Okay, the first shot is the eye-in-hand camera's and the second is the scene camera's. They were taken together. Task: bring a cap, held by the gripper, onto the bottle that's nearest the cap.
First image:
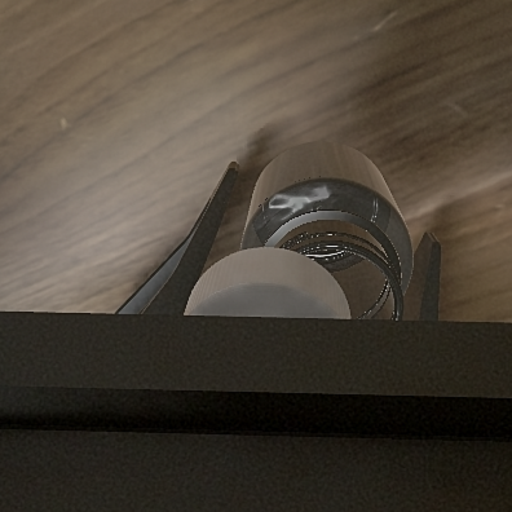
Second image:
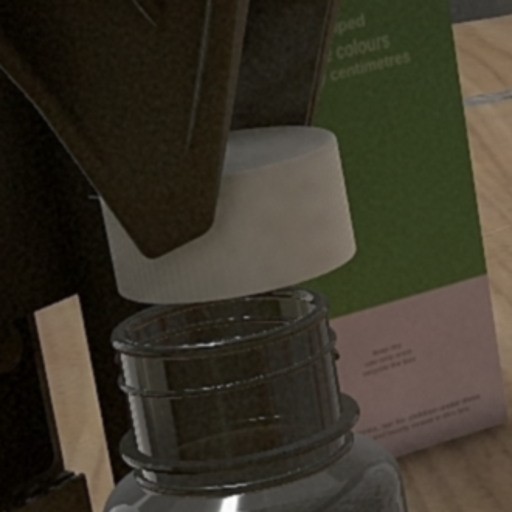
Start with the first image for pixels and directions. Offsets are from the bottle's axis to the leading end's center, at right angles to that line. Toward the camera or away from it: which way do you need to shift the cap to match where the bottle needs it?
Toward
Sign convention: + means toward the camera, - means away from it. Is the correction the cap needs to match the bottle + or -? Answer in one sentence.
The correction is +.
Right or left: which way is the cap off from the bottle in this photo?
It's off to the left.
